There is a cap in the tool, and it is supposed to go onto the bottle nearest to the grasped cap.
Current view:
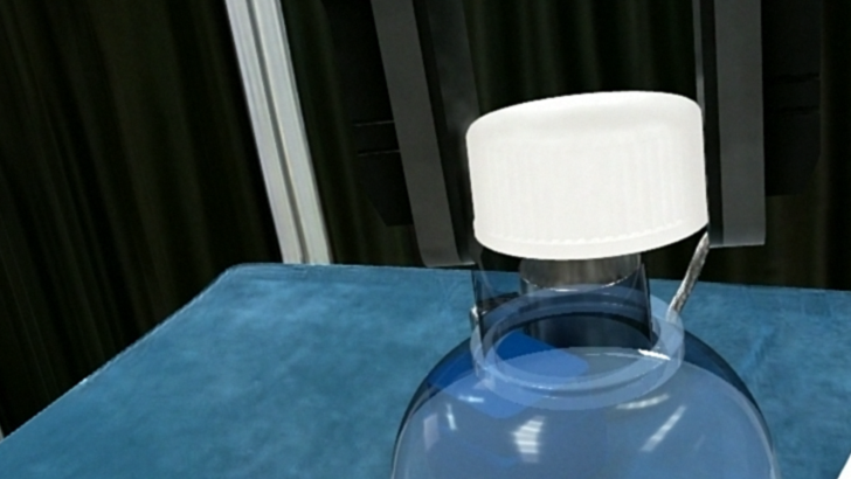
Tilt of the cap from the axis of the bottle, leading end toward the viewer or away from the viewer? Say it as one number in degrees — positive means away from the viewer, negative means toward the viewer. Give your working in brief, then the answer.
If it were straight, the cap would be seen about 67° from end-on
It's seen about 73° from end-on
Its tail end leans 73 - 67 = 6° away from the viewer, so its leading end points toward the viewer
Final answer: -6
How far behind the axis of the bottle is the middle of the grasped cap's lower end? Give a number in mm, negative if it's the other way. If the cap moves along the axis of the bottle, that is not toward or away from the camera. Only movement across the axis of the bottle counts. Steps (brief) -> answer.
Leading end at (590, 220), bottle at (575, 331)
Gap along the axis ≈ 19.5 mm
Pushed straight on, it lands at (601, 344)
Its miss has a component of 15.4 px toward the viewer
Scale that way ≈ 3.39 px/mm
Offset = 15.4 / 3.39 = 4.5 mm
Final answer: -4.5
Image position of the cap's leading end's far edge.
(586, 190)
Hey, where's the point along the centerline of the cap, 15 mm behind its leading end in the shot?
(581, 112)
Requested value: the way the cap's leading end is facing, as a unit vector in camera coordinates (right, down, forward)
[0.12, 0.95, 0.29]
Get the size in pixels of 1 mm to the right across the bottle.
6.8
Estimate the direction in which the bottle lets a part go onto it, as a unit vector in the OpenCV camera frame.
[0.13, 0.91, 0.39]
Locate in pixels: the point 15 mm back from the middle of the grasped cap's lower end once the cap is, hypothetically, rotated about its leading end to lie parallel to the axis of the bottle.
(581, 115)
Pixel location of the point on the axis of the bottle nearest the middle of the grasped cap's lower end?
(563, 210)
